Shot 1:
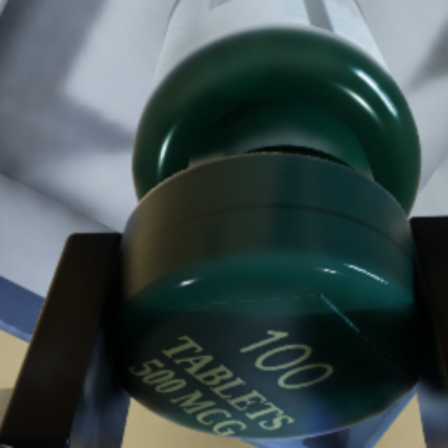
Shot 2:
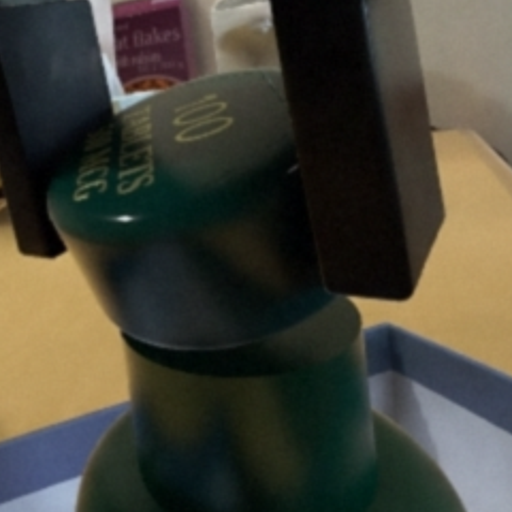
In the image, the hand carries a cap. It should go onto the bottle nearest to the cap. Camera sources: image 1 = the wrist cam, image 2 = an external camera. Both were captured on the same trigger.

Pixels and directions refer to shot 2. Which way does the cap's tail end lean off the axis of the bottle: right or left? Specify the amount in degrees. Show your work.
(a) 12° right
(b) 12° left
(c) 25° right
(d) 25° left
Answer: Leading end at [222, 238]
10 mm back along its center line: [199, 181]
If it were straight, that would be at [214, 169]
The difference has a component of 15.5 px left
At about 7.37 px/mm, that's 15.5 / 7.37 = 2.1 mm
Its tail end leans asin(2.1 / 10) = 12° that way, so its leading end points right
Answer: b

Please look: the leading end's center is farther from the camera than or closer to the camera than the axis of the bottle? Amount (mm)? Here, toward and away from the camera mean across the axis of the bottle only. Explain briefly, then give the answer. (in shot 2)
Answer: Shot 2: leading end at [222, 238], bottle at [233, 312]
Shot 1: leading end at [267, 249], bottle at [283, 242]
Let g be the gap along the axis, d the offset away from shot 2's camera, and s the offset to the right in shot 2
s ≈ -0.2 mm
In shot 2 it looks 9.9 mm out along the axis: 0.91 g + 0.42 d = 9.9
In shot 1 it looks 0.8 mm out along the axis: 0.48 g - 0.78 d - 0.4 s = 0.8
Solving: g = 8.8 mm, d = 4.5 mm
Answer: 4.5 mm farther

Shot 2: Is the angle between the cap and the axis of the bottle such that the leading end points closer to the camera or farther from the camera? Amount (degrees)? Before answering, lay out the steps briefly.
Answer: If it were straight, the cap would be seen about 73° from end-on
It's seen about 54° from end-on
Its tail end leans 73 - 54 = 19° closer to the camera, so its leading end points farther from the camera
Answer: 19° farther
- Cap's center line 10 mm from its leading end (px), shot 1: [268, 312]
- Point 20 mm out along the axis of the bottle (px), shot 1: [289, 320]
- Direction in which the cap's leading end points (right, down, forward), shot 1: [-0.01, -0.64, 0.76]
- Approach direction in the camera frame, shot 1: [-0.01, -0.29, 0.96]
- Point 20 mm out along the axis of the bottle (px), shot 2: [215, 166]
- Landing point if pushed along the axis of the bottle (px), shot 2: [229, 298]
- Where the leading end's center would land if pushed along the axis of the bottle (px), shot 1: [265, 219]

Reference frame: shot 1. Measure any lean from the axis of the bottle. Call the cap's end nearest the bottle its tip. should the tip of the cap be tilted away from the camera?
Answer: yes

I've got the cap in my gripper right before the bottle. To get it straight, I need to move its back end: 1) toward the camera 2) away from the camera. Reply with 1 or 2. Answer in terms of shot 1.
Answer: 1

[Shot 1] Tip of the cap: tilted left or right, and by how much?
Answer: Right by 2°

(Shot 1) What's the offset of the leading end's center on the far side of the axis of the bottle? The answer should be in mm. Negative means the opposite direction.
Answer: -3.9

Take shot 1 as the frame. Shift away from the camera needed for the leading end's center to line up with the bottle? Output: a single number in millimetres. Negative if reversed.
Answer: +3.9
